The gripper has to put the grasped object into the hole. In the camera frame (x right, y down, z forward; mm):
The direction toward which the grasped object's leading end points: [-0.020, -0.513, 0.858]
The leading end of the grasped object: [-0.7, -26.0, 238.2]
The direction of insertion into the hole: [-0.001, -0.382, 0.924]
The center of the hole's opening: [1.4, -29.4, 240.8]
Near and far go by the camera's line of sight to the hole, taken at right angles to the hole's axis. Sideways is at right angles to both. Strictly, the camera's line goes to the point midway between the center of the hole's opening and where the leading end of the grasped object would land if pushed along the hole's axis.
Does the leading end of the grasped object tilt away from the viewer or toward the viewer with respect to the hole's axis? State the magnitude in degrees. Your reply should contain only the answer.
toward, 8.4°
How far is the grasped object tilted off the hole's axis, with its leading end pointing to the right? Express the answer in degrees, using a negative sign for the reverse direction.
-1.0
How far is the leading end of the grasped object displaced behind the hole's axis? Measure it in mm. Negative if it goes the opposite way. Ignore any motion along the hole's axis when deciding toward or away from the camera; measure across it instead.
+2
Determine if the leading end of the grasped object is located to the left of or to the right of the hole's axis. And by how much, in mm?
left, 2 mm
